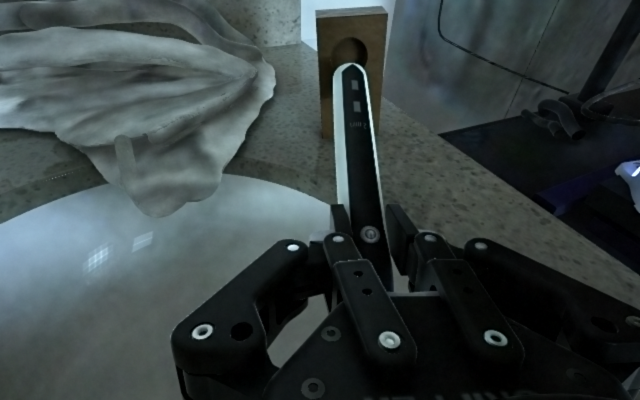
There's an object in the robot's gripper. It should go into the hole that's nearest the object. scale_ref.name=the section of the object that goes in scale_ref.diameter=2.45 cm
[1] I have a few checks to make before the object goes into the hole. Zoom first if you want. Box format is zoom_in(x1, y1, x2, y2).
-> zoom_in(270, 0, 450, 180)
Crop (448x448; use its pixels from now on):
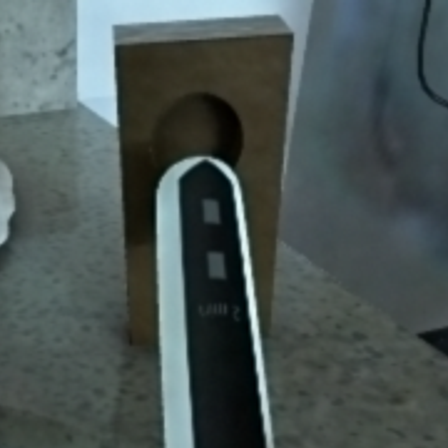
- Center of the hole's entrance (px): (196, 144)
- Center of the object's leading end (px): (197, 188)
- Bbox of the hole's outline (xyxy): [150, 92, 243, 191]
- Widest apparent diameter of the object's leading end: 80 px
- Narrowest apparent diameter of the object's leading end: 64 px
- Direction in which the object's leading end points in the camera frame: [-0.03, -0.89, 0.46]
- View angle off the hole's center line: 19°
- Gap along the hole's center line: 19.2 mm
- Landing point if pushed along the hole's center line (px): (191, 164)
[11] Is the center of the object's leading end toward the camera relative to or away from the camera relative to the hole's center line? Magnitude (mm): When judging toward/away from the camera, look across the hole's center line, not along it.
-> Away, 5.3 mm
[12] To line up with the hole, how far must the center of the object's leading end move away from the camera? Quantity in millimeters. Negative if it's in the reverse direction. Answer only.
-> -5.3
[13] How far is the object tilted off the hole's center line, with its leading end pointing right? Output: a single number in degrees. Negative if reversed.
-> 6
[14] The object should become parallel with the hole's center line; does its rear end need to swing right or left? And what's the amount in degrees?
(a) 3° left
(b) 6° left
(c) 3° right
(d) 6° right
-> d
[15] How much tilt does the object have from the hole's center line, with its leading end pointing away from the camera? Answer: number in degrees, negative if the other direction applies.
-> -20
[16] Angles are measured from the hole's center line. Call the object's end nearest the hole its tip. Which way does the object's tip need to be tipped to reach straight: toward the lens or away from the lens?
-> Away from the lens, by 20°.
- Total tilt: 20°
